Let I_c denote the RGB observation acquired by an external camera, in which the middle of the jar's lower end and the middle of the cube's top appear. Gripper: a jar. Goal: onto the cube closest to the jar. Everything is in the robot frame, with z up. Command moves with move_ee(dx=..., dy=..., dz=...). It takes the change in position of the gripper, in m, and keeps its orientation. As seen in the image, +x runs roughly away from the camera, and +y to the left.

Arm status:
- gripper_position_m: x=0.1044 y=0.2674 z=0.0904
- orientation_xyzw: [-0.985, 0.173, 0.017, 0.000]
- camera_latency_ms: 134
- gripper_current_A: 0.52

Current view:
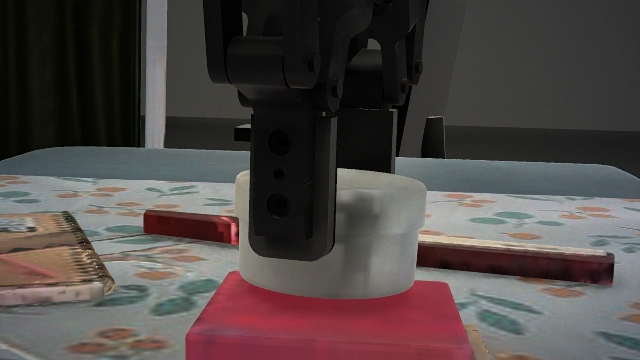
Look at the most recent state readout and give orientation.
[-0.985, 0.173, 0.017, 0.000]

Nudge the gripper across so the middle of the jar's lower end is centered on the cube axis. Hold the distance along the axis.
move_ee(dx=-0.0148, dy=-0.0023, dz=0.0000)

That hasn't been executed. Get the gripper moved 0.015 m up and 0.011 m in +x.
move_ee(dx=0.0110, dy=0.0000, dz=0.0150)
